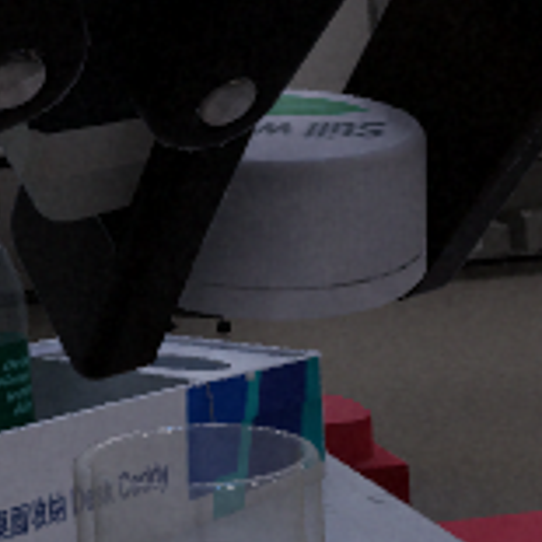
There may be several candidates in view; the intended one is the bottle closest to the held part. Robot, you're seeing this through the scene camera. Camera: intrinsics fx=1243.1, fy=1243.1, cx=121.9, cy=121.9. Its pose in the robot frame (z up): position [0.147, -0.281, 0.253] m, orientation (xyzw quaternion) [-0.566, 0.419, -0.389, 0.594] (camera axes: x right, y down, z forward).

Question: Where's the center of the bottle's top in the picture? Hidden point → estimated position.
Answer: (195, 452)
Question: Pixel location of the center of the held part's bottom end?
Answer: (267, 259)
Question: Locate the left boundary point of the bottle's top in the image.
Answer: (71, 457)
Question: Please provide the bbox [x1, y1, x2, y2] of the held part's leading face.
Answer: [115, 211, 424, 321]
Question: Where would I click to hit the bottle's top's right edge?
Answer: (320, 447)
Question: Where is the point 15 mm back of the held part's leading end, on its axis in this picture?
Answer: (269, 124)
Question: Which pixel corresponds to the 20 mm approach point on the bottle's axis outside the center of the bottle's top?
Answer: (183, 258)
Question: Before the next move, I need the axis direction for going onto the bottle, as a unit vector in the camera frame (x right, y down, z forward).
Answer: [0.06, 1.00, -0.01]
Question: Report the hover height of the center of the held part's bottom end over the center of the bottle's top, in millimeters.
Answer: 19 mm
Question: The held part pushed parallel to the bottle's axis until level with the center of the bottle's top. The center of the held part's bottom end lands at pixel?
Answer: (278, 435)
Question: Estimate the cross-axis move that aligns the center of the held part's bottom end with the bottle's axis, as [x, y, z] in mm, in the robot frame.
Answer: [-7.8, 7.0, 0.0]
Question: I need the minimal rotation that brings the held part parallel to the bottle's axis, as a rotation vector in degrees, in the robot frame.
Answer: [-7, 13, 0]
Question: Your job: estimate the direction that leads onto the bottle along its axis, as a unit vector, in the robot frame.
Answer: [0.00, 0.00, -1.00]
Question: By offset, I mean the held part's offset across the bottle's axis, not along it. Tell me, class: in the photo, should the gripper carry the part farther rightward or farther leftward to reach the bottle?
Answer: It should carry it farther leftward.
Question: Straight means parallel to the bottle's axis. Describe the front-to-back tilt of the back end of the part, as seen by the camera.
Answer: Leaning toward the camera
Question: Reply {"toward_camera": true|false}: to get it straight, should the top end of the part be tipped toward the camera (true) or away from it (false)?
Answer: {"toward_camera": false}
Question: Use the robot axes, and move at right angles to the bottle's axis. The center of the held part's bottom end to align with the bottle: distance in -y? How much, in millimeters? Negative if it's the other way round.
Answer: -7
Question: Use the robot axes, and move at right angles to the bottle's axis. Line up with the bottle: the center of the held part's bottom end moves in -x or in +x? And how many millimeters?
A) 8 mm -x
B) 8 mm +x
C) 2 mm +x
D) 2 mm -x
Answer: A
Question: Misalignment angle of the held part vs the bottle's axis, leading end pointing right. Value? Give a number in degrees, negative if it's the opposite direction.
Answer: -3
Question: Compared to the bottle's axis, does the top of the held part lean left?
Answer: no
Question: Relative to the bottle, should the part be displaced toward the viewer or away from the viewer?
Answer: Toward the viewer
